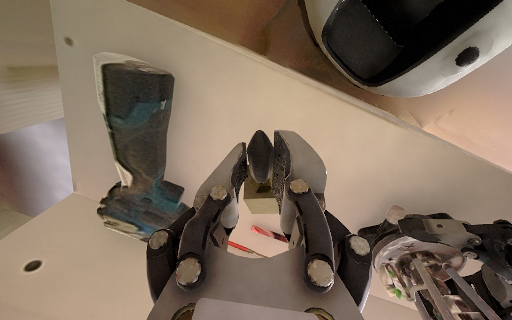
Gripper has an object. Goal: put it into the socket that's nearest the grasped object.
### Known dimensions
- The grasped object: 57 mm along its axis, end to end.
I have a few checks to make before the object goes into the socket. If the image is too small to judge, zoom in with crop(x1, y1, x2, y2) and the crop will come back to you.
crop(220, 120, 320, 220)
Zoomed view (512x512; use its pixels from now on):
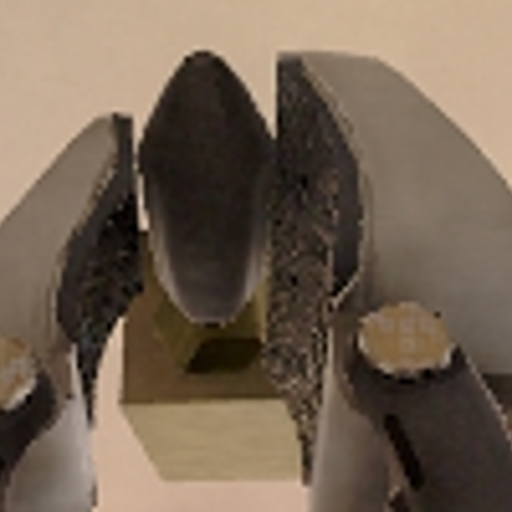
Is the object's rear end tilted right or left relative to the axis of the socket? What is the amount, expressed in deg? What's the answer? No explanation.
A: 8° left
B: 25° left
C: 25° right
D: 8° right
D
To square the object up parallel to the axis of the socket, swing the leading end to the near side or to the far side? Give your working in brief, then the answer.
Leading end at (212,315)
50 mm back along its center line: (204,98)
If it were straight, that would be at (166,149)
The difference has a component of 42.9 px to the far side
At about 6.24 px/mm, that's 42.9 / 6.24 = 6.9 mm
Its rear end leans asin(6.9 / 50) = 8° that way, so its leading end points to the near side
Answer: far side
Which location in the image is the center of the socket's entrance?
(213,319)
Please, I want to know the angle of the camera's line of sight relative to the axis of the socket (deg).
25°
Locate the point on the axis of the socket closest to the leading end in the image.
(212,312)
